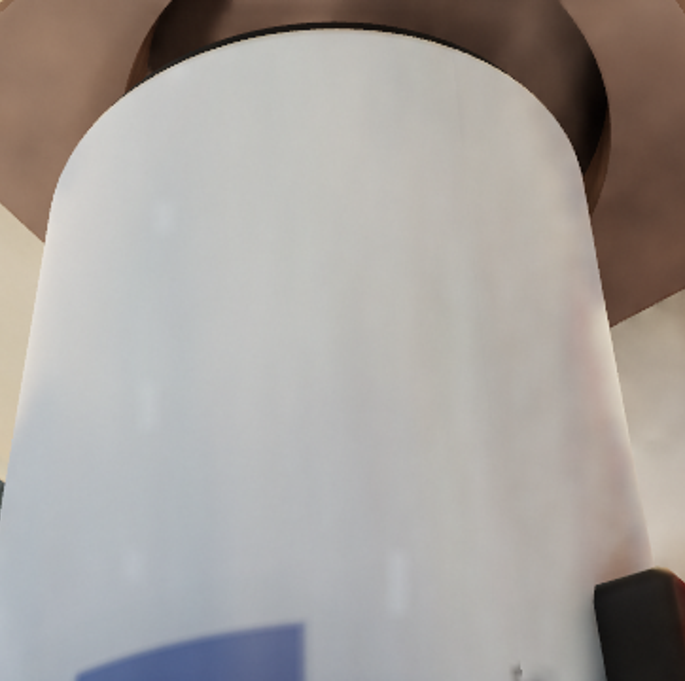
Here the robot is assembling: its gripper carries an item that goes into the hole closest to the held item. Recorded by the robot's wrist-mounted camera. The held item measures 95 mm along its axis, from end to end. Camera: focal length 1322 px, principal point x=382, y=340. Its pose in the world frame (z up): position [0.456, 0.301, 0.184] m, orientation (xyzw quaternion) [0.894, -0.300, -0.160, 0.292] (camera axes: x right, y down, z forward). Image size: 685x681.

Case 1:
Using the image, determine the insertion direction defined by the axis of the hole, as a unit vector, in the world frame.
[0.00, 0.00, -1.00]
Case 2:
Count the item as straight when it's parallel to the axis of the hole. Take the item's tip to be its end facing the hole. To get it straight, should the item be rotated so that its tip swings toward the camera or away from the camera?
Away from the camera
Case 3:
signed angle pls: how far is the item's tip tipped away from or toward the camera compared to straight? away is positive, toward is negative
-12°
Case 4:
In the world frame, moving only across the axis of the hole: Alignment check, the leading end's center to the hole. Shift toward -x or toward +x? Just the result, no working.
+x
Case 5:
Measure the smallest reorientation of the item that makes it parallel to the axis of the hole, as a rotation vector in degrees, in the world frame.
[-17, 2, 0]
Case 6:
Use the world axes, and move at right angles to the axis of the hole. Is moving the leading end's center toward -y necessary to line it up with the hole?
Yes
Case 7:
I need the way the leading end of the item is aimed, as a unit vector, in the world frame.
[0.04, 0.29, -0.96]
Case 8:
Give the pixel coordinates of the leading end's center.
x=317, y=217
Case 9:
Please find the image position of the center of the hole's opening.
x=360, y=155
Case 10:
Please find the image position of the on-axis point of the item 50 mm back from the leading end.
x=325, y=558
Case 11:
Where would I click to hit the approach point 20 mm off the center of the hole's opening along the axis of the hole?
x=341, y=234
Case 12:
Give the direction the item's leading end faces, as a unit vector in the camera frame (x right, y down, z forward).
[-0.05, -0.79, 0.61]
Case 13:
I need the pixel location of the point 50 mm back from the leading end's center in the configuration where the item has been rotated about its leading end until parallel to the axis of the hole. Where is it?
x=244, y=485
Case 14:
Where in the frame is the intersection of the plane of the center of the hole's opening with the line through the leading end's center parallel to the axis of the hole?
x=335, y=151
